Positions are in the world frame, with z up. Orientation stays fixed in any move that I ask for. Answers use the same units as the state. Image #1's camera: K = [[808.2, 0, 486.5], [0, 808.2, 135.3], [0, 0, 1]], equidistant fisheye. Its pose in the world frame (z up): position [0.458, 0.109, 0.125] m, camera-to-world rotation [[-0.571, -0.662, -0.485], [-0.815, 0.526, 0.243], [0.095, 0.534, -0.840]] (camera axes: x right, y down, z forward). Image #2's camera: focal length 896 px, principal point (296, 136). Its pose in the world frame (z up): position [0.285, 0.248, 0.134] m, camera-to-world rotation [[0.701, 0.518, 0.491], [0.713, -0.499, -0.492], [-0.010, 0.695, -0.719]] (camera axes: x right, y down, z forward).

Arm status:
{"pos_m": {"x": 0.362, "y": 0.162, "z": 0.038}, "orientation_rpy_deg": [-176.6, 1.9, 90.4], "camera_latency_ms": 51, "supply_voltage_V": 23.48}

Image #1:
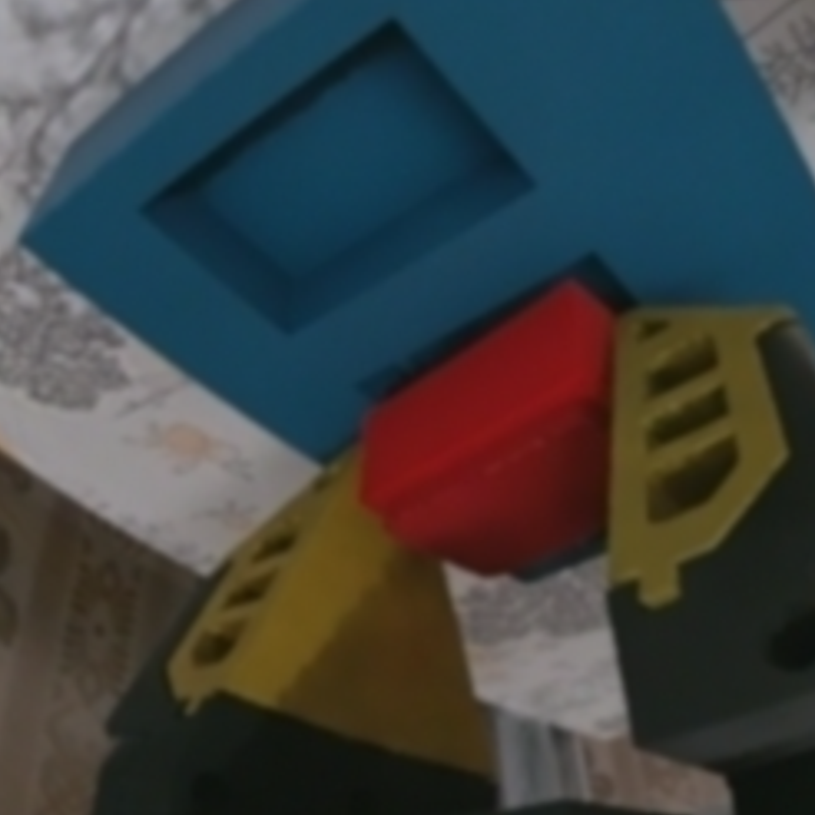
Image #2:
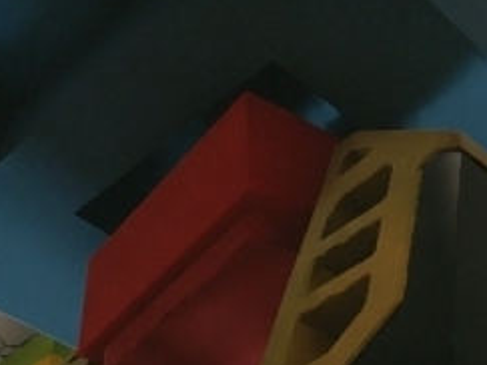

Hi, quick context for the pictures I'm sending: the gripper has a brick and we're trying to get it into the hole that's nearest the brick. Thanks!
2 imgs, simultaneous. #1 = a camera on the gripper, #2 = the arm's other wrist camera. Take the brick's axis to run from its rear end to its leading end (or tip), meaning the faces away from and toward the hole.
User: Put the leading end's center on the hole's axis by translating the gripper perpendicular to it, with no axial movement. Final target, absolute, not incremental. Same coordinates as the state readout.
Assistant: {"x": 0.362, "y": 0.162, "z": 0.038}
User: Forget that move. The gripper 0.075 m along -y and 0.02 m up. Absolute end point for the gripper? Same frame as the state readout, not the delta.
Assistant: {"x": 0.362, "y": 0.087, "z": 0.058}
